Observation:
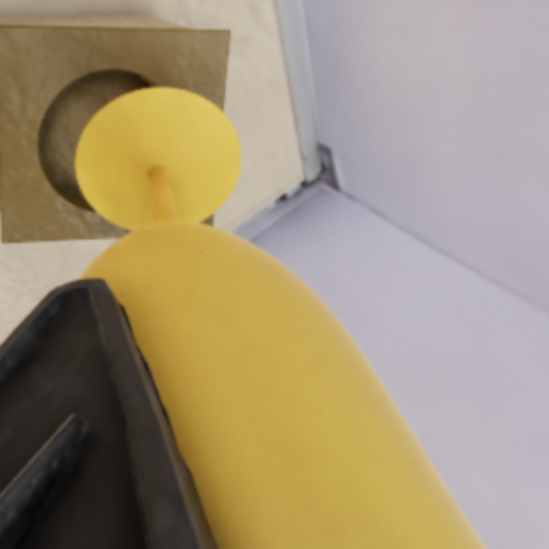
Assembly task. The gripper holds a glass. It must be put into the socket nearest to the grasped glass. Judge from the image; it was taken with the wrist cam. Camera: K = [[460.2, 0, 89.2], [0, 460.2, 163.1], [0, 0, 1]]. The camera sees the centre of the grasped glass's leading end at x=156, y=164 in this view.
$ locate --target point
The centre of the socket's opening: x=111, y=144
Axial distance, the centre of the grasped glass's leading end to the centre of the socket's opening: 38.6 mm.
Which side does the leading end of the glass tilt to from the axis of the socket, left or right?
right

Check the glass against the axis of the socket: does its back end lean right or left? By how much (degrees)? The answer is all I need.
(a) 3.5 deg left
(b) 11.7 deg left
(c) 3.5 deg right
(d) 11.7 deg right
b

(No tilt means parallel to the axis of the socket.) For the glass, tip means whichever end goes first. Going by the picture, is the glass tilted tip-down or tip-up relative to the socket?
tip-up

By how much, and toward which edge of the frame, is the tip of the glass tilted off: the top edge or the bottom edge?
13.7° toward the top edge

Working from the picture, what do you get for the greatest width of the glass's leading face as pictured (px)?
165 px

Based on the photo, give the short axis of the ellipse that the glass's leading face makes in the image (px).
143 px

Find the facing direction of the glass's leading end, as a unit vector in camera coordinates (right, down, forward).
[0.06, -0.48, 0.88]

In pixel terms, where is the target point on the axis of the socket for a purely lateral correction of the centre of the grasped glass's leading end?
x=127, y=161

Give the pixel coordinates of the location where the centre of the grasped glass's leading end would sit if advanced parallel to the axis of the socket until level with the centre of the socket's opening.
x=136, y=146
